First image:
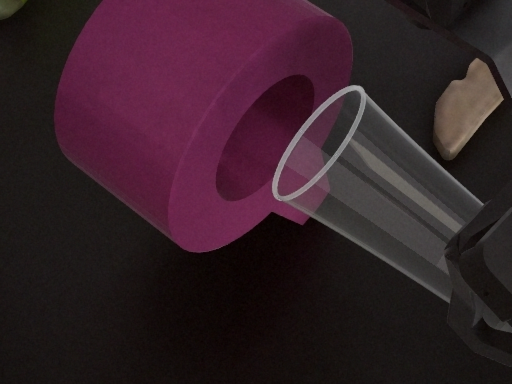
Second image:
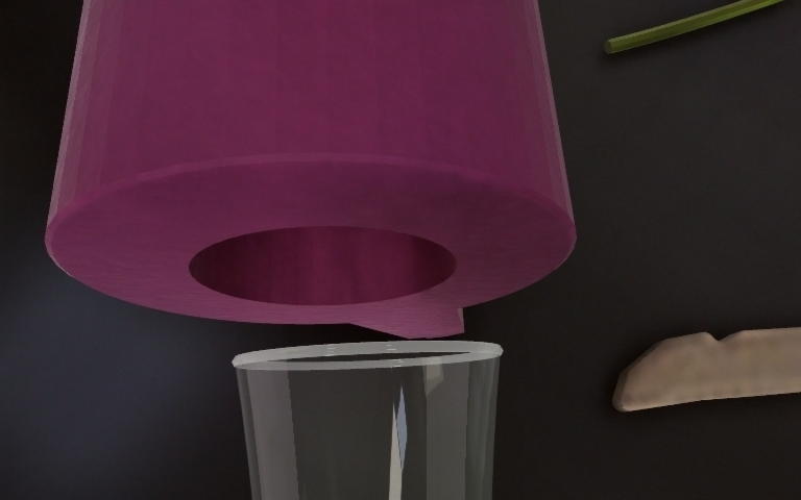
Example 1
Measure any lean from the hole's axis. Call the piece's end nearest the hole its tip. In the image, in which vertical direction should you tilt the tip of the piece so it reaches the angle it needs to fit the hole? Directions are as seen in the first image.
Down
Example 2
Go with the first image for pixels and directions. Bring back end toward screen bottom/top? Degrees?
Toward screen top, 3°
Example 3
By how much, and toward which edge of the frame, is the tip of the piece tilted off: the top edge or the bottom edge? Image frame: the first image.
3° toward the top edge
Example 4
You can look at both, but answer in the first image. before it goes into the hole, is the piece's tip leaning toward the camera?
yes
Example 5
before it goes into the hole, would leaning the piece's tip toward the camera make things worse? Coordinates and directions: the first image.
yes
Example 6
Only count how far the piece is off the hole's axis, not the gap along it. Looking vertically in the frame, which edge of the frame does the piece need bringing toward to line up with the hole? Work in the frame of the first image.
The bottom edge
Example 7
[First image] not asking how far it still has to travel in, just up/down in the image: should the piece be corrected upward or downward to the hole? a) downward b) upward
a
